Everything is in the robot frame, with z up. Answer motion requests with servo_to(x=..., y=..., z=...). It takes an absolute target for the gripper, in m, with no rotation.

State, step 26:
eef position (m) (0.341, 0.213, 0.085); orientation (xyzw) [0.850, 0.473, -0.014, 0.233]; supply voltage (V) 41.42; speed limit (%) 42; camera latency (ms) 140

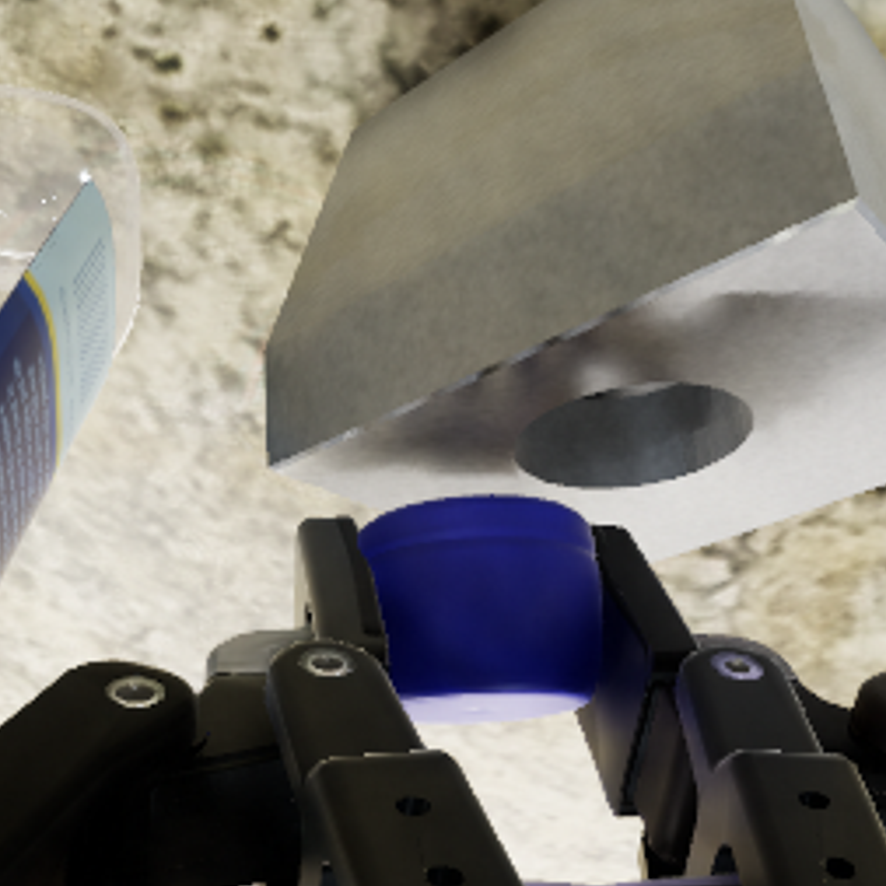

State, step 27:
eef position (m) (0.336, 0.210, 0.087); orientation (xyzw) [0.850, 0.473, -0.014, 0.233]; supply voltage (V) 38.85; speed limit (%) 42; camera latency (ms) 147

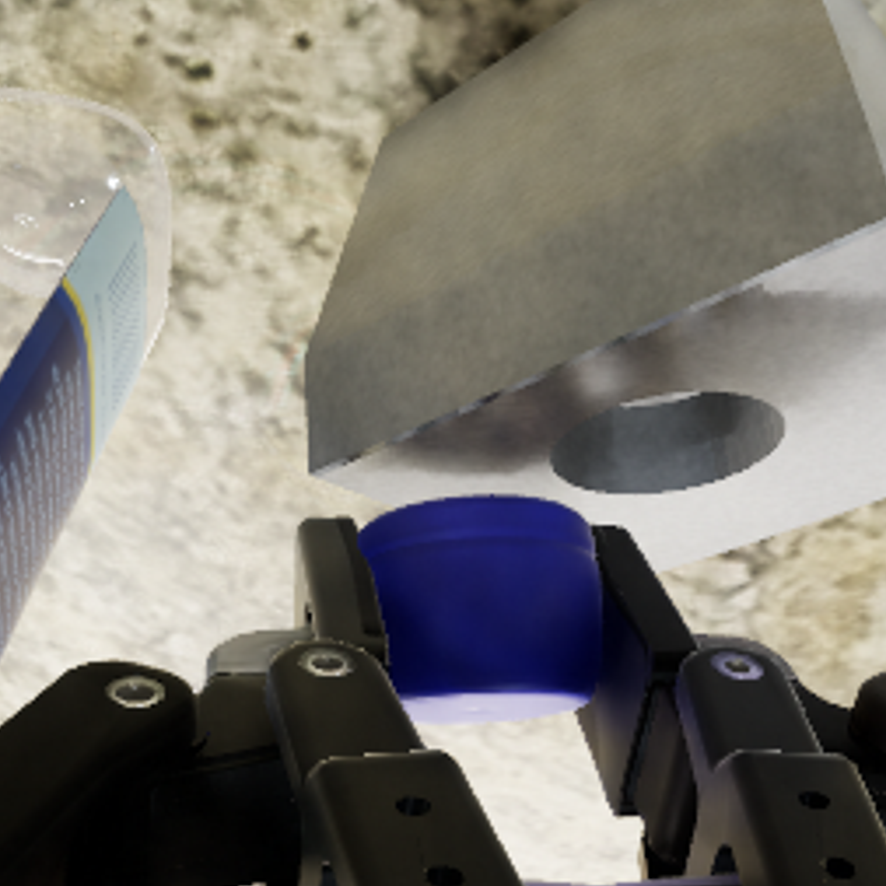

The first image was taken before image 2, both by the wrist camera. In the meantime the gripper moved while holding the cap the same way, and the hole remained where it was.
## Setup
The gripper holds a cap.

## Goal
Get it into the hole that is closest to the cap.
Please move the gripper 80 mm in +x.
servo_to(x=0.416, y=0.210, z=0.087)
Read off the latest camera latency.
147 ms
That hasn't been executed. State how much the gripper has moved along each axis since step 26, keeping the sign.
(-0.005, -0.003, 0.002)
